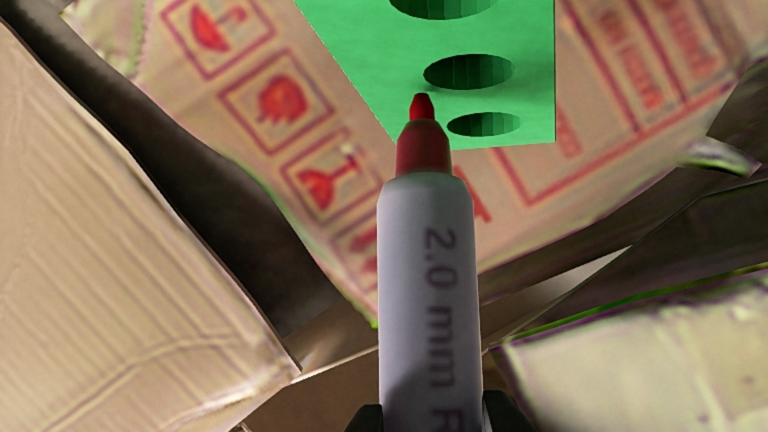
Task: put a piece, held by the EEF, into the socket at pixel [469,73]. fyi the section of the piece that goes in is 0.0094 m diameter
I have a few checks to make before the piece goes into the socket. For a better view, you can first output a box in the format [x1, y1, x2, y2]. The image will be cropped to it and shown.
[300, 10, 620, 330]
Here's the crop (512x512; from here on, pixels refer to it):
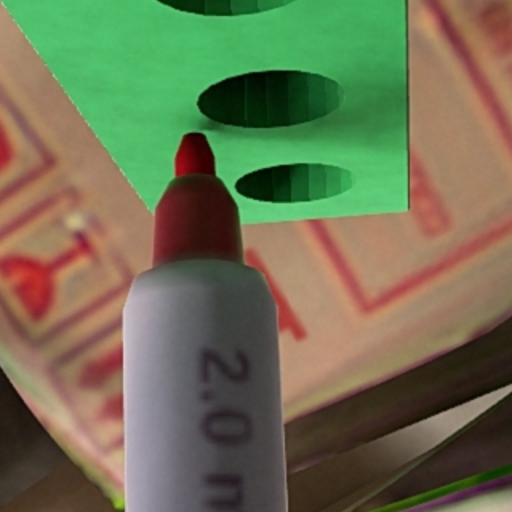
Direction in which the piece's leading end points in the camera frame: [-0.02, -0.96, 0.27]
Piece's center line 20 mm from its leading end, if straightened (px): (198, 313)
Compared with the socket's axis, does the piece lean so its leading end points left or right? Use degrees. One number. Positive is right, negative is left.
-1
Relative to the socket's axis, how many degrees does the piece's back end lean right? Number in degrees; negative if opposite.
1
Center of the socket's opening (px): (270, 100)
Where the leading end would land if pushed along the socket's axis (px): (193, 125)
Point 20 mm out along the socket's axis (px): (278, 288)
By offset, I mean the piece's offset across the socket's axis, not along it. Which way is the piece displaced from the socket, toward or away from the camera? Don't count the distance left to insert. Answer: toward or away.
away
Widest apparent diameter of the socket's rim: 148 px
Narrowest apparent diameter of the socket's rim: 57 px
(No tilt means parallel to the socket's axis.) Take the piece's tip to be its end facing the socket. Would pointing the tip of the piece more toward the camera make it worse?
No
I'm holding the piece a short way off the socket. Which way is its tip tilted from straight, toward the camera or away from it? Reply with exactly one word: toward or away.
away
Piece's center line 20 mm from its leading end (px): (199, 309)
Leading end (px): (193, 133)
